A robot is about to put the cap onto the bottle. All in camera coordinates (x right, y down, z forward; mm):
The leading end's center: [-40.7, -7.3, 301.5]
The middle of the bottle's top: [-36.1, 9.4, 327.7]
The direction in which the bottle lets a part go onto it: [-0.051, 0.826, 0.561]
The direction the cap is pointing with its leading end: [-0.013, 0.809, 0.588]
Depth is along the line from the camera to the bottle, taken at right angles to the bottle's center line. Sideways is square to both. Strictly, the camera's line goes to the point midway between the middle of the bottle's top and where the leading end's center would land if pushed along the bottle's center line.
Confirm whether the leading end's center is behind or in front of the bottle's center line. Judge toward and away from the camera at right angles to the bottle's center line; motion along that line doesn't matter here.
In front
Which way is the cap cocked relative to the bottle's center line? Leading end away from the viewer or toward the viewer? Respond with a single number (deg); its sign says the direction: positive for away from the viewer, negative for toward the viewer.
2
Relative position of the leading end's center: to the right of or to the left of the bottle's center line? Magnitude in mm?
7 mm left
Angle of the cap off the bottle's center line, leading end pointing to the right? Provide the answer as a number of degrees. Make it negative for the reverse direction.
2
